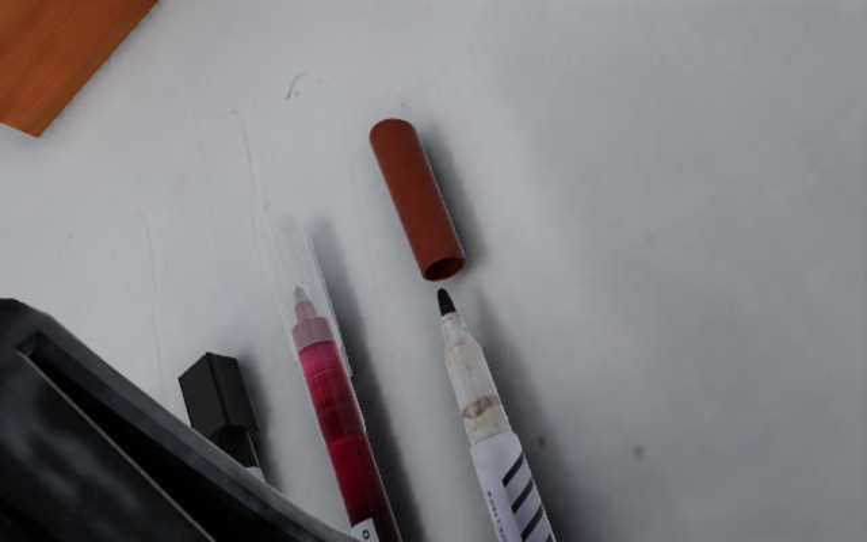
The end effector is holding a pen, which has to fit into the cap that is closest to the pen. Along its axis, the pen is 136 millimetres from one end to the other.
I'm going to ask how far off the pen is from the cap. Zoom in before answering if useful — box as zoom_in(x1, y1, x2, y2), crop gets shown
zoom_in(340, 220, 510, 390)
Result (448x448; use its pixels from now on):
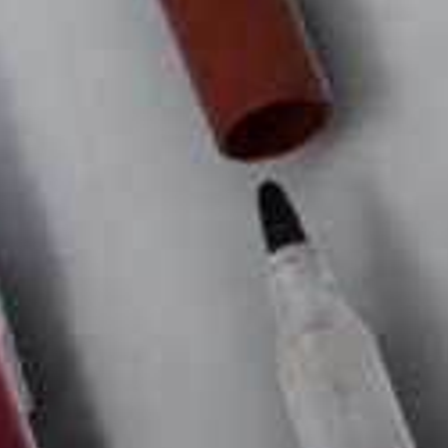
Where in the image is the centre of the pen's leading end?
x=266, y=182
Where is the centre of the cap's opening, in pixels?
x=276, y=130
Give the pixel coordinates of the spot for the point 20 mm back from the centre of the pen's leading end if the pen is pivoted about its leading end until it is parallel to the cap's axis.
x=346, y=390
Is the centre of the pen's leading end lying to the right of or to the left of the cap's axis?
left
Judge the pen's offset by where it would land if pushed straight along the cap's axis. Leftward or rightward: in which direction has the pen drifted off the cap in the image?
Leftward
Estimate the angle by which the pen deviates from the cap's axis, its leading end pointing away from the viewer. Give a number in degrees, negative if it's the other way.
0
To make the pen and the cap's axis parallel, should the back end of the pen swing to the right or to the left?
right
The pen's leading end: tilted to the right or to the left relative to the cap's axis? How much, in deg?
right, 2°
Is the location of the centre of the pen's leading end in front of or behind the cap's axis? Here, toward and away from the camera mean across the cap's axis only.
in front
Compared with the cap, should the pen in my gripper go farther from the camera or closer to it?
It should go farther from the camera.
